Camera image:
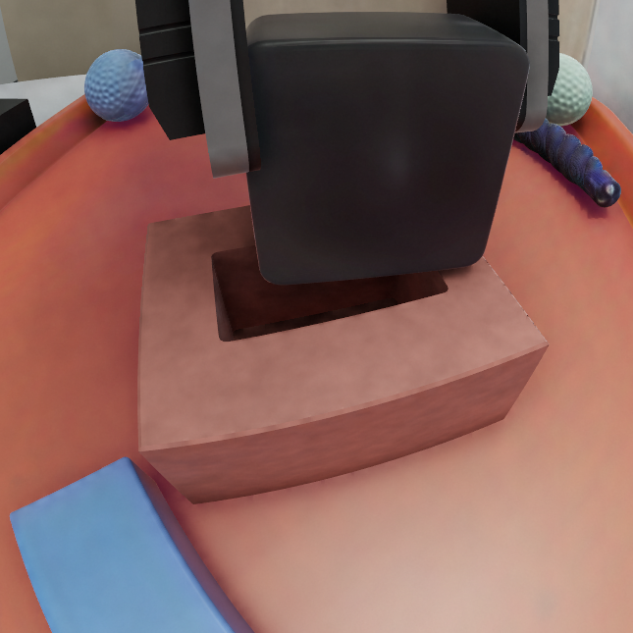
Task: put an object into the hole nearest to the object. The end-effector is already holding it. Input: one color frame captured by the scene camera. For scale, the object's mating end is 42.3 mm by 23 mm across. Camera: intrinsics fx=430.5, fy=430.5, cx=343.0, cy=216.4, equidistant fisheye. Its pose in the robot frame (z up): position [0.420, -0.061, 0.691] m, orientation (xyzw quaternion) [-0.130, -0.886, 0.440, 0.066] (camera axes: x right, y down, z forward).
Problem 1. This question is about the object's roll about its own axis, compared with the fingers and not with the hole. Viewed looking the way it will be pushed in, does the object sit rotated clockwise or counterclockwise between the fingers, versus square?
clockwise

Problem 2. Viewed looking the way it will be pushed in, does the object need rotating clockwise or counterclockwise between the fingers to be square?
counterclockwise

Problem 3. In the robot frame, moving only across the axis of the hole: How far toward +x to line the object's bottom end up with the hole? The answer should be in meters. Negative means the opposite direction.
0.0101

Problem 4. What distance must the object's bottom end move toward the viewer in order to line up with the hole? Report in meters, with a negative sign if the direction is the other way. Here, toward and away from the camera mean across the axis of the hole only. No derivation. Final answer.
0.0071

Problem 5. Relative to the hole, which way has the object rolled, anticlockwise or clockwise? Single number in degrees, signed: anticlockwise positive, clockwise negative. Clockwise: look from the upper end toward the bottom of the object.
-8

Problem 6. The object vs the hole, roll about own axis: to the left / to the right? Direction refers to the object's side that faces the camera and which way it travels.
left
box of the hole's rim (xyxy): [210, 217, 451, 343]
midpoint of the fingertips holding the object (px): [377, 106]

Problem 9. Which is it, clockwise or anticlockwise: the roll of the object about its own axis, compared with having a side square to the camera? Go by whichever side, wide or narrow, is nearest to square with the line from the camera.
anticlockwise

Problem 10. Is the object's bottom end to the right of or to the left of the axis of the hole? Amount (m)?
right, 0.0083 m
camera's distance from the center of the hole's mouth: 8.3 cm
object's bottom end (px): [366, 240]
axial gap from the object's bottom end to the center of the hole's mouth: 0.0025 m
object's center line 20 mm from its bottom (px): [372, 153]
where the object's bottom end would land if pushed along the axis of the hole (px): [366, 249]

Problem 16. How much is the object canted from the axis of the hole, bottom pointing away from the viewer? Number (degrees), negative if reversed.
0
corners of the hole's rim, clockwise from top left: [210, 253], [402, 217], [451, 291], [219, 343]

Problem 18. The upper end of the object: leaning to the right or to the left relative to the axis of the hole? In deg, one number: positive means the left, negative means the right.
-1

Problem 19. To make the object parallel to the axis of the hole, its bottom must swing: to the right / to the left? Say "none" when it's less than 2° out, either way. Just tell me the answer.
none

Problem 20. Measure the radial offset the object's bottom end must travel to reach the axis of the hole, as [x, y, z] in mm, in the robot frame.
[10.1, 4.3, 0.0]
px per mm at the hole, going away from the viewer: 3.6
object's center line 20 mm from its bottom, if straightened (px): [370, 152]

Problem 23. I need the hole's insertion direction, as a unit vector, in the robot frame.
[0.00, 0.00, -1.00]
